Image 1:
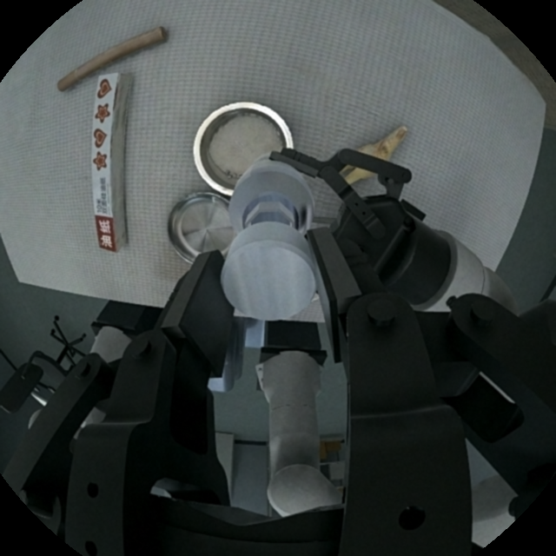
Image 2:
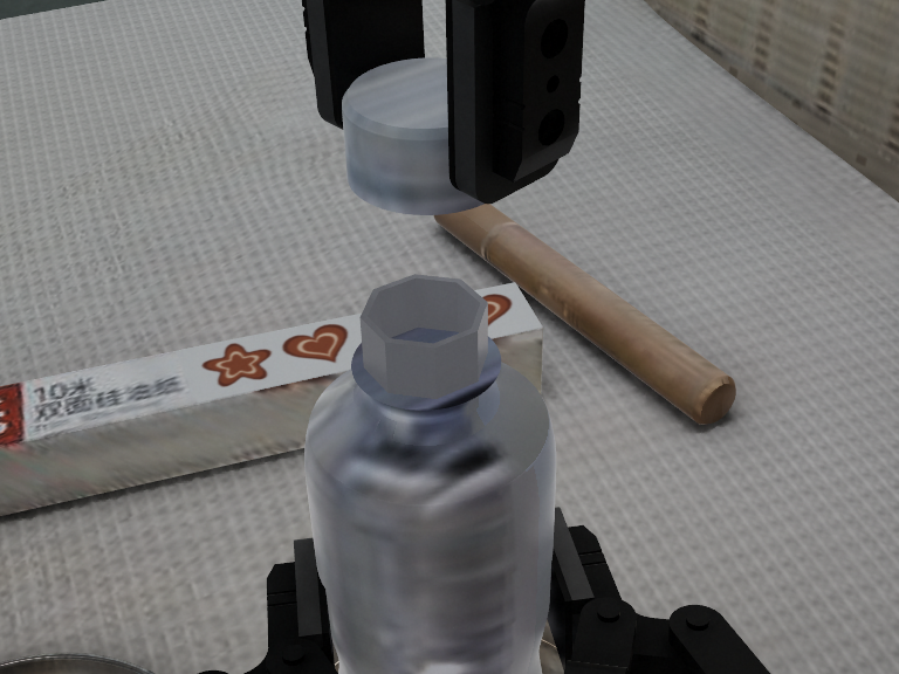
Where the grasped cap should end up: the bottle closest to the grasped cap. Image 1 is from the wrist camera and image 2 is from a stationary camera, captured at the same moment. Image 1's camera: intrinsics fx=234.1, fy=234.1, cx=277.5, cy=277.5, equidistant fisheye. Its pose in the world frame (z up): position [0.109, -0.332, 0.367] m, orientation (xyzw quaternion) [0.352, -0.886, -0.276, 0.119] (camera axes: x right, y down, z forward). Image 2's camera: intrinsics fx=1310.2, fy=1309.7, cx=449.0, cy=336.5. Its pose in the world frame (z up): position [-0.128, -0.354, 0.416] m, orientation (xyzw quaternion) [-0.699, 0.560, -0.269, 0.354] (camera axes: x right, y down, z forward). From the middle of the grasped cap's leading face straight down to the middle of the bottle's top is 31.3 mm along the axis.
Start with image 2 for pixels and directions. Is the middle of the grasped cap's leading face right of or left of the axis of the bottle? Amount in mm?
2.2 mm right
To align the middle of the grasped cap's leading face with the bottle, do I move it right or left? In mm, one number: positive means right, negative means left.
-2.2
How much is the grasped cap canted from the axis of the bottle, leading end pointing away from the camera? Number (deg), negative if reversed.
-1
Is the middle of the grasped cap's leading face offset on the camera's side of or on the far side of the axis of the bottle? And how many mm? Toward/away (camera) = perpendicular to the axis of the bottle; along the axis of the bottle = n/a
0.7 mm to the far side
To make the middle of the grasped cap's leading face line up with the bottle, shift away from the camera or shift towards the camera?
towards
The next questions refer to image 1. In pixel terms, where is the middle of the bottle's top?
(270, 232)
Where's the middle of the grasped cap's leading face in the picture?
(270, 260)
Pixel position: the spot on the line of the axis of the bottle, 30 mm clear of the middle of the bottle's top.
(269, 264)
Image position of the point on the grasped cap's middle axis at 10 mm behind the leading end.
(269, 275)
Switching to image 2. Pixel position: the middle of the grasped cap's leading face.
(430, 172)
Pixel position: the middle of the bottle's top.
(424, 309)
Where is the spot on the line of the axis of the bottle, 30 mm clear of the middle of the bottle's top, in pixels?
(419, 181)
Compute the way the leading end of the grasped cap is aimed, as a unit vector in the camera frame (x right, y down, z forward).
[0.02, 0.81, 0.59]
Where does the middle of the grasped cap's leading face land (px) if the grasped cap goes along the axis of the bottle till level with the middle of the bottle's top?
(434, 307)
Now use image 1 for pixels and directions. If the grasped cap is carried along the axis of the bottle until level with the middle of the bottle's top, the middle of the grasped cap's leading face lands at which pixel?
(271, 228)
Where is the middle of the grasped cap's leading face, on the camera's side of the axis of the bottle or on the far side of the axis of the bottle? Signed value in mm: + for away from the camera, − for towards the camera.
-2.3
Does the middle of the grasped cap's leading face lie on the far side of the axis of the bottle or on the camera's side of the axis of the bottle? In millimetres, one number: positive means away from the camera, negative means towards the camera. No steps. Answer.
-2.3
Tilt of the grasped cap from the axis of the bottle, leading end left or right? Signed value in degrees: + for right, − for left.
1
